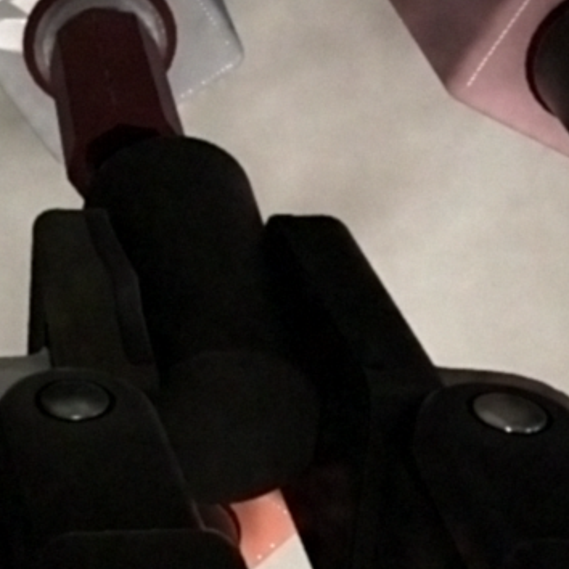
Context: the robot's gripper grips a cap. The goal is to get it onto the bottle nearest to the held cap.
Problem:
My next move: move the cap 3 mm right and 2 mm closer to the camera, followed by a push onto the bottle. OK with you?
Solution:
Not yet. That move goes the wrong way. Tilt the cap's tail end 4 deg closer to the camera, pivoting on its leading end. Shift the cap 3 mm left and 2 mm closer to the camera. Then push it straight on.
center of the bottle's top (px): (128, 165)
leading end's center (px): (167, 207)
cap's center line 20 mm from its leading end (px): (197, 326)
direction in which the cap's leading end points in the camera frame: [0.02, -0.50, 0.87]
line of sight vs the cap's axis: 33 deg
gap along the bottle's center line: 7 mm
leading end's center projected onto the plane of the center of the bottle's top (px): (158, 174)
